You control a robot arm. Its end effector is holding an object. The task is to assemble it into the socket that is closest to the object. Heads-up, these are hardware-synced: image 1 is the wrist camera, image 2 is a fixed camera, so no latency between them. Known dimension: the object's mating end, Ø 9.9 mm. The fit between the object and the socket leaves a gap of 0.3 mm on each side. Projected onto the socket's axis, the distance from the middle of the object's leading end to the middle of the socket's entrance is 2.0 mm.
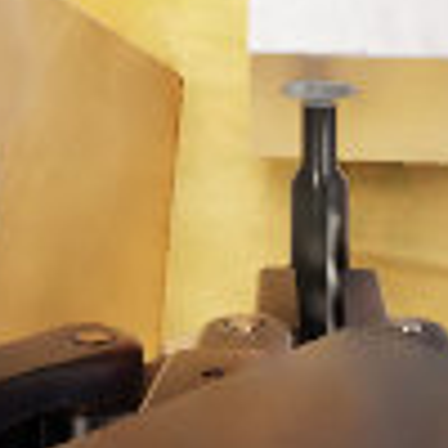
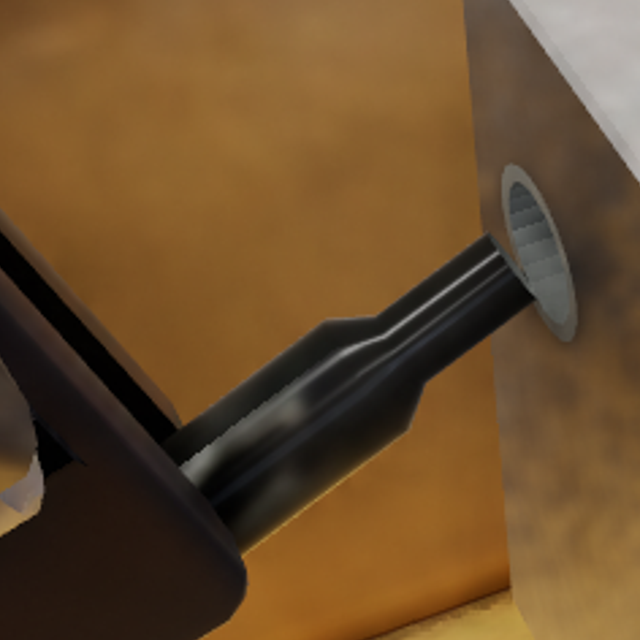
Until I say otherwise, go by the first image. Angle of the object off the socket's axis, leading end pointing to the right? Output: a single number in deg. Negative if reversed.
0.6

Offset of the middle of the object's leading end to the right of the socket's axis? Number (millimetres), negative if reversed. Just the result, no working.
0.0

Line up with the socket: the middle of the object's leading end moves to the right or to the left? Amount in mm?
0.0 mm

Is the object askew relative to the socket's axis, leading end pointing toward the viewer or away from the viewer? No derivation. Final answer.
Toward

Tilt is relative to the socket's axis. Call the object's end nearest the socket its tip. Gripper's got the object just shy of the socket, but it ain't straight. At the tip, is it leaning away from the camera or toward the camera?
Toward
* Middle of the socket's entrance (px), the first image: (319, 90)
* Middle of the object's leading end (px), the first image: (319, 103)
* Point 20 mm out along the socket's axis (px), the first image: (320, 216)
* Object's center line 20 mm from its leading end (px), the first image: (319, 224)
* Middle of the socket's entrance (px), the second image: (538, 253)
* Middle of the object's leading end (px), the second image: (512, 264)
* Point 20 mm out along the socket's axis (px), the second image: (269, 342)
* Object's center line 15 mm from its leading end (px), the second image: (345, 391)
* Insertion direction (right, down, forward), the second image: [0.90, -0.31, 0.30]
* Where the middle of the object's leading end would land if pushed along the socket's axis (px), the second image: (538, 256)
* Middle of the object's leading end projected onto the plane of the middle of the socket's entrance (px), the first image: (319, 91)
